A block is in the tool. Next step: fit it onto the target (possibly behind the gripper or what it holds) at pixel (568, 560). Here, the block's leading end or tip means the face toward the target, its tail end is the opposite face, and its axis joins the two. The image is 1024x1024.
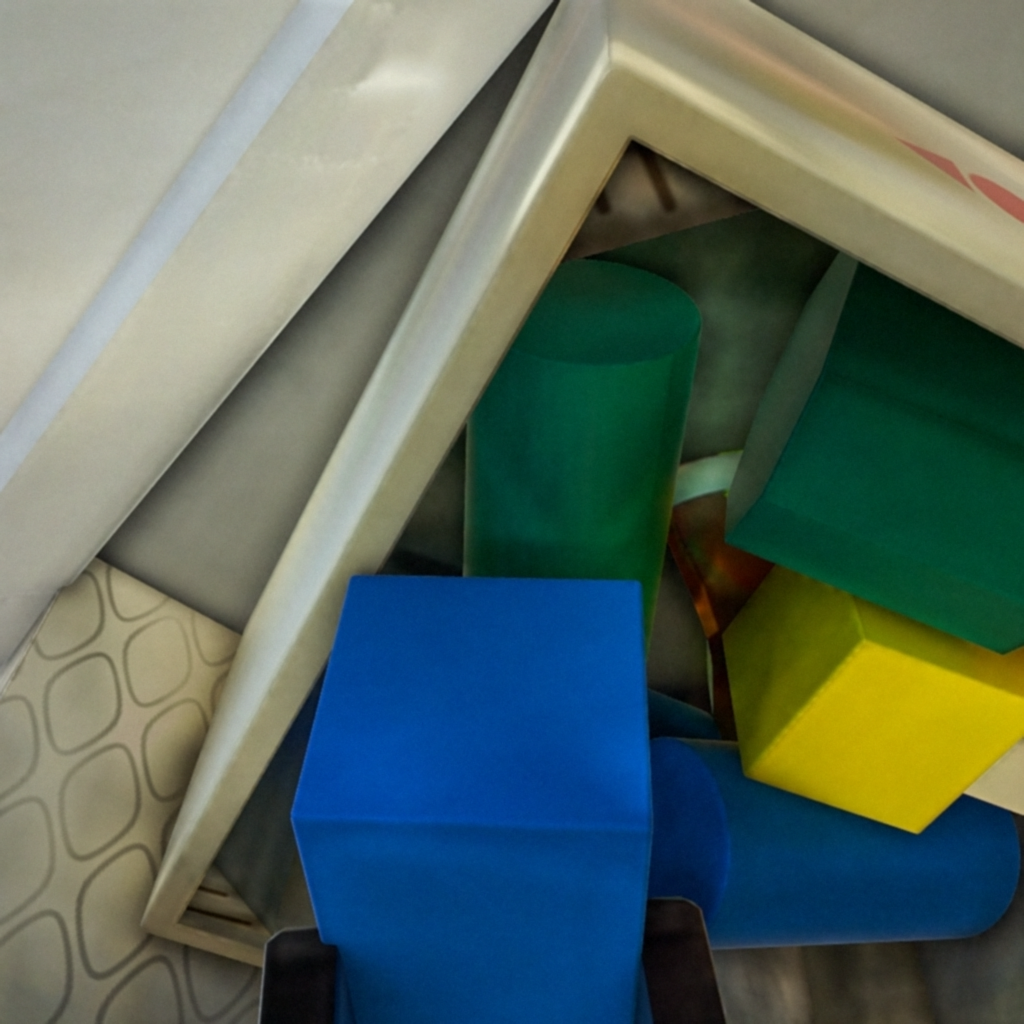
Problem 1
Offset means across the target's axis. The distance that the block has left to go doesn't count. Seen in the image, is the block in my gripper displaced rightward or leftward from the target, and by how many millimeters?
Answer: Leftward, 7.1 mm
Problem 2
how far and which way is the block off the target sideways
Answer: 7.1 mm left
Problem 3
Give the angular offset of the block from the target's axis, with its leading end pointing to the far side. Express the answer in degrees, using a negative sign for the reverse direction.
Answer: -2
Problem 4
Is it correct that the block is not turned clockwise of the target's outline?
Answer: Yes
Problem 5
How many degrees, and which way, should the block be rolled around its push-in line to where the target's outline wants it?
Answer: 4° clockwise.
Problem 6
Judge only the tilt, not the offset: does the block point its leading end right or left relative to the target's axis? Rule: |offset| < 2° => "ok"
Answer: ok
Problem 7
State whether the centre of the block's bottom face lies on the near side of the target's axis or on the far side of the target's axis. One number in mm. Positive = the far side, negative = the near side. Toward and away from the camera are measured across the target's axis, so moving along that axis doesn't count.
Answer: 7.1
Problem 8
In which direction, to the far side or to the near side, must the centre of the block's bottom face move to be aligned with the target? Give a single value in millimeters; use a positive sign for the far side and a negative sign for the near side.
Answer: -7.1
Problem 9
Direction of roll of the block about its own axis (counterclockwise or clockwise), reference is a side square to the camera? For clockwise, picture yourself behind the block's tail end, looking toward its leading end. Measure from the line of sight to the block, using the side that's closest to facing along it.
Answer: Counterclockwise
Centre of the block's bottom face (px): (503, 762)
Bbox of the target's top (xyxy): [517, 363, 629, 714]
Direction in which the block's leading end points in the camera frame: [0.06, -0.63, 0.77]
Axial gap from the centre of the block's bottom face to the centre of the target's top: 28.4 mm
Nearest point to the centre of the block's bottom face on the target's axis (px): (567, 722)
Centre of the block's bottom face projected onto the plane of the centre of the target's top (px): (513, 599)
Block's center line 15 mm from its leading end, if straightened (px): (496, 874)
